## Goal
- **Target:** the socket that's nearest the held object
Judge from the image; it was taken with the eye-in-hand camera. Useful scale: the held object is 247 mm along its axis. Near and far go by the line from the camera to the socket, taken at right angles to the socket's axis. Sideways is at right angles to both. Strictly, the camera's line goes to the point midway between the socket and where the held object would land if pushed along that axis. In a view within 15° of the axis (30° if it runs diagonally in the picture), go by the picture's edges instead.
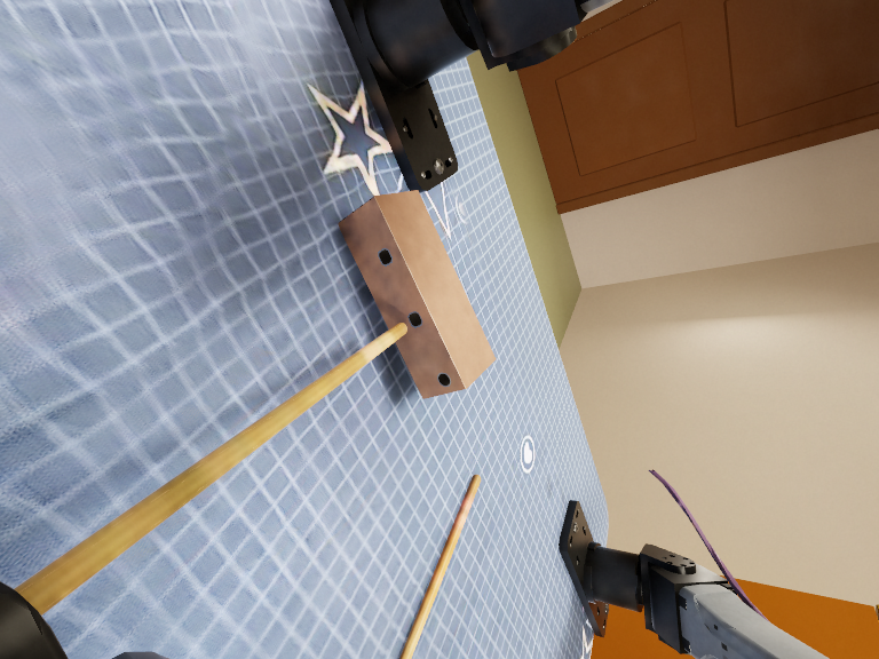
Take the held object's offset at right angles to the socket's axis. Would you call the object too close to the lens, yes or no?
No
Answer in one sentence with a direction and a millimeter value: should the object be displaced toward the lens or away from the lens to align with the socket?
It should be displaced 2.0 mm toward the lens.
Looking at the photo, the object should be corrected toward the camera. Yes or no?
Yes
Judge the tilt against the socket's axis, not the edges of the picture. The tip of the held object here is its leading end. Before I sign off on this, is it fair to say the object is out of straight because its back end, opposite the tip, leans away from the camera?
No
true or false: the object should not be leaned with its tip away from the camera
true
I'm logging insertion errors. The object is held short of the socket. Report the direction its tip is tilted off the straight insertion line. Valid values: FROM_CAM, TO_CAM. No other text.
FROM_CAM
